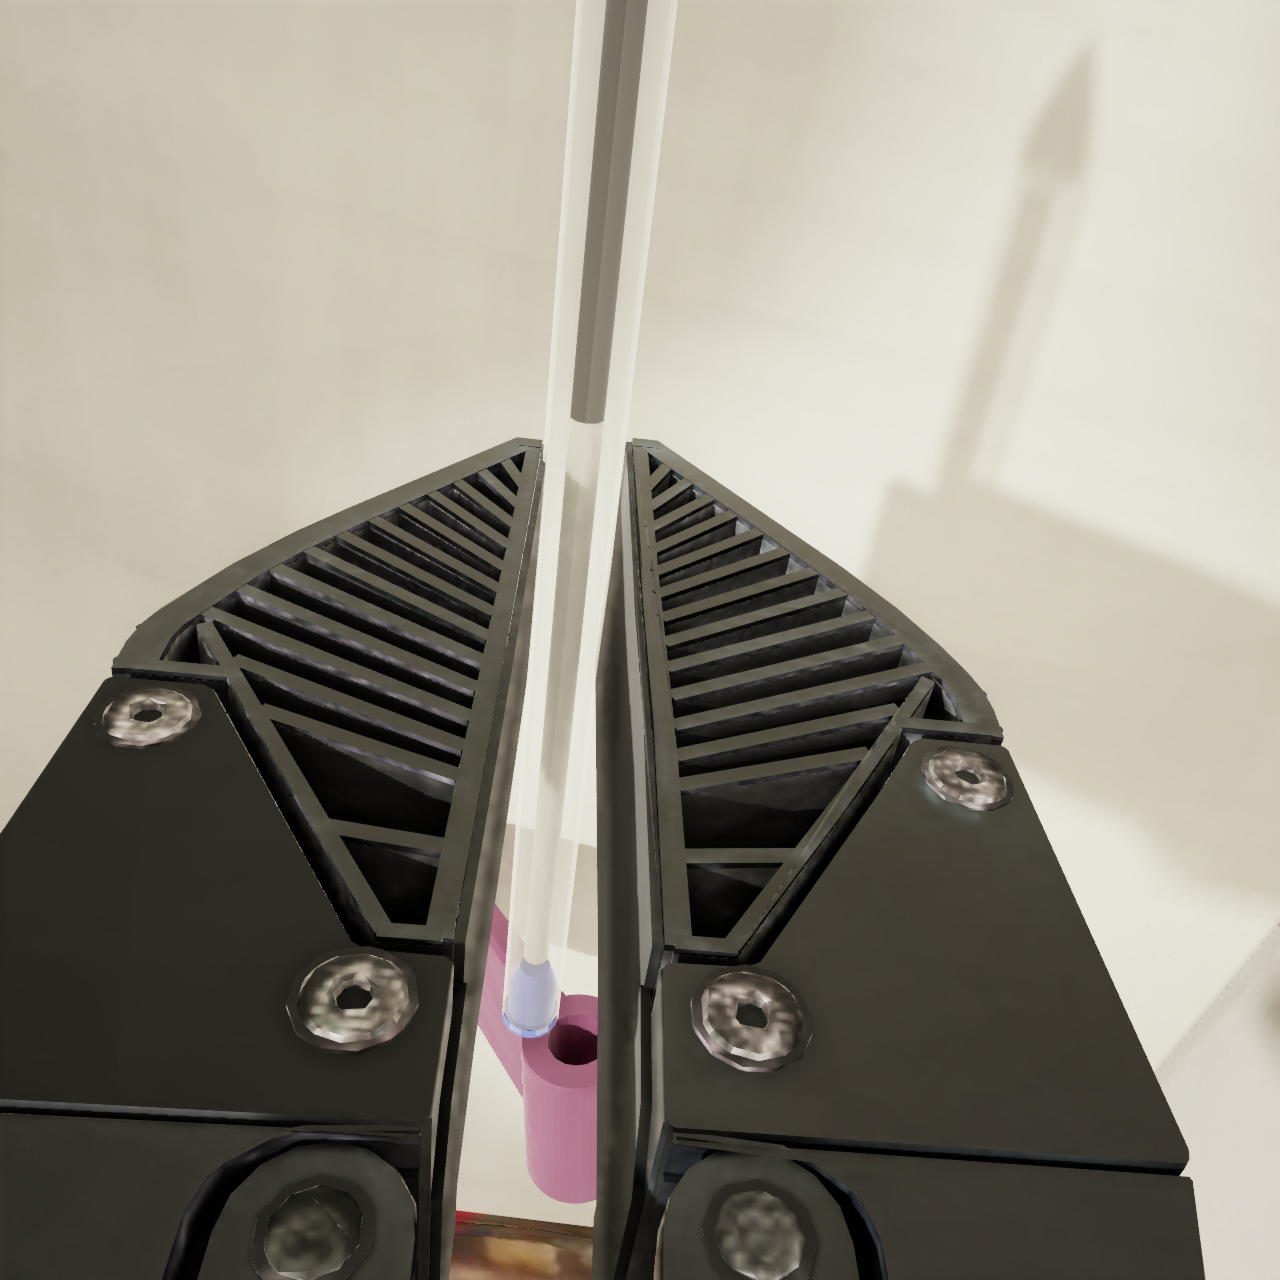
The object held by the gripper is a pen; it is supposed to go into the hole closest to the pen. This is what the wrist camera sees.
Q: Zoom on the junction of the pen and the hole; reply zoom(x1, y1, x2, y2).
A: zoom(330, 800, 740, 1210)
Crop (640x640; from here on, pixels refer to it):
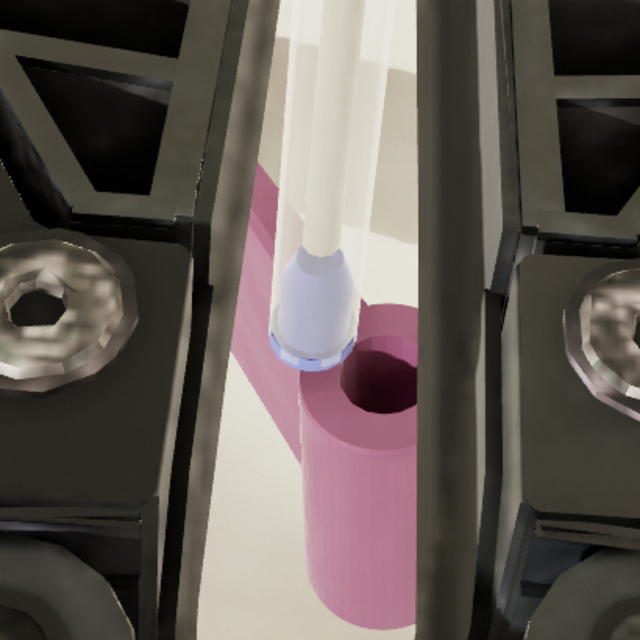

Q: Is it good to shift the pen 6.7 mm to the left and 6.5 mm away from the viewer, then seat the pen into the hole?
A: Not yet. That move goes the wrong way. Swing the pen's back end 4.8 deg to the left, pivoting on its leading end. Shift the pen 6.7 mm to the right and 6.5 mm away from the viewer. Then guide it straight in.
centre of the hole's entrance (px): (385, 373)
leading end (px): (311, 341)
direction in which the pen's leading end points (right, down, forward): [-0.12, 0.83, 0.55]
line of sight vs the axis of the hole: 36.6 deg
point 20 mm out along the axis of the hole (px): (386, 230)
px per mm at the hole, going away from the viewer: 9.0
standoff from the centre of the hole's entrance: 13.7 mm
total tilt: 4.8 deg
